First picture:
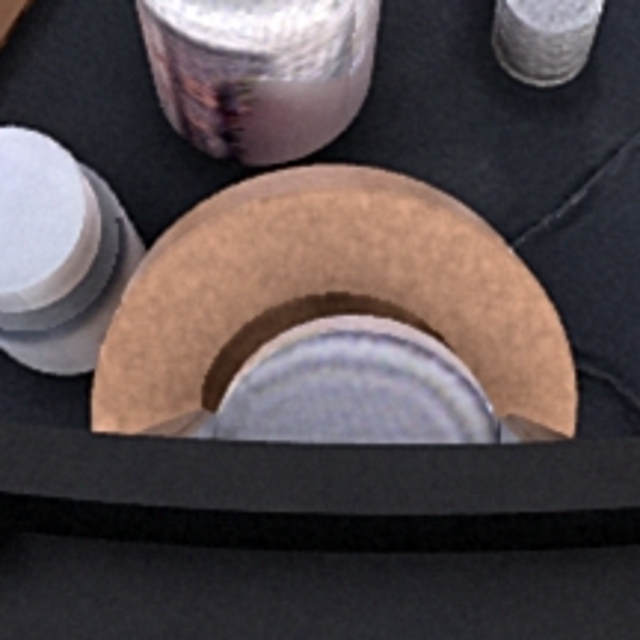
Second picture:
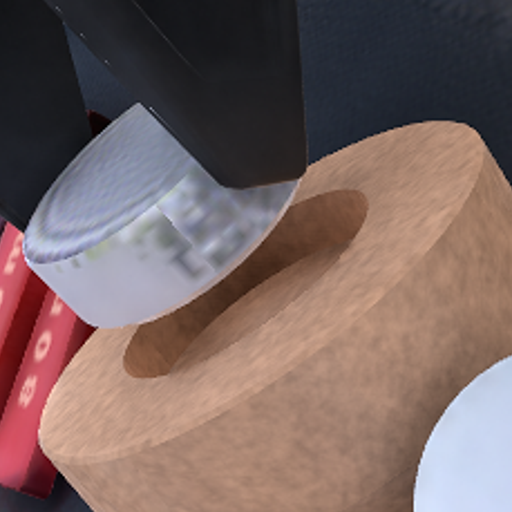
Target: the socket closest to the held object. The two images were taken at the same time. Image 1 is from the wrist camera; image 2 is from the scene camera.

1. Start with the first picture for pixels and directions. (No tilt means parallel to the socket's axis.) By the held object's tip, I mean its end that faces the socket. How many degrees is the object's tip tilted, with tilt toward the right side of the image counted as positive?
4°
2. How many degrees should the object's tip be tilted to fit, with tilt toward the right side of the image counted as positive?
-4°
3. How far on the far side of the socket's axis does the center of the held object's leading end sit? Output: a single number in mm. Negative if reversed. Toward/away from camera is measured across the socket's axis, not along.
0.6
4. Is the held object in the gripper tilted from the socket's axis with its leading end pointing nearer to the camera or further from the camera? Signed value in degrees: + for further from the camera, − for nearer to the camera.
9
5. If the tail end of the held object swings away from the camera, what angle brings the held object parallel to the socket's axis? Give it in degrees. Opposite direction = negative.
9
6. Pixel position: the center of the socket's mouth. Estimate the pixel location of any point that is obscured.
[336, 422]
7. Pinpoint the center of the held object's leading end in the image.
[355, 447]
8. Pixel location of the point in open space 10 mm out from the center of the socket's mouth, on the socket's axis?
[341, 449]
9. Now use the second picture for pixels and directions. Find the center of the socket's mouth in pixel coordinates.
[239, 281]
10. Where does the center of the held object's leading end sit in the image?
[193, 232]
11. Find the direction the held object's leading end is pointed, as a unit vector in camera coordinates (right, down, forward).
[0.62, 0.64, 0.44]
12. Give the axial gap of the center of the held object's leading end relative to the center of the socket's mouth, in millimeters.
8.7
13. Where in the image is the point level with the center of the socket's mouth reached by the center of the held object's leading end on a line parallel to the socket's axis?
[230, 283]
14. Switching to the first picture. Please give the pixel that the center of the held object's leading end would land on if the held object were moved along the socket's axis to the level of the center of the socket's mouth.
[351, 423]
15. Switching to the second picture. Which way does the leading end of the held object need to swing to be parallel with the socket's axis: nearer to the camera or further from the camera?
nearer
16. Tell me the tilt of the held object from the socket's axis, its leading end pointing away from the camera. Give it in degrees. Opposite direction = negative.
9
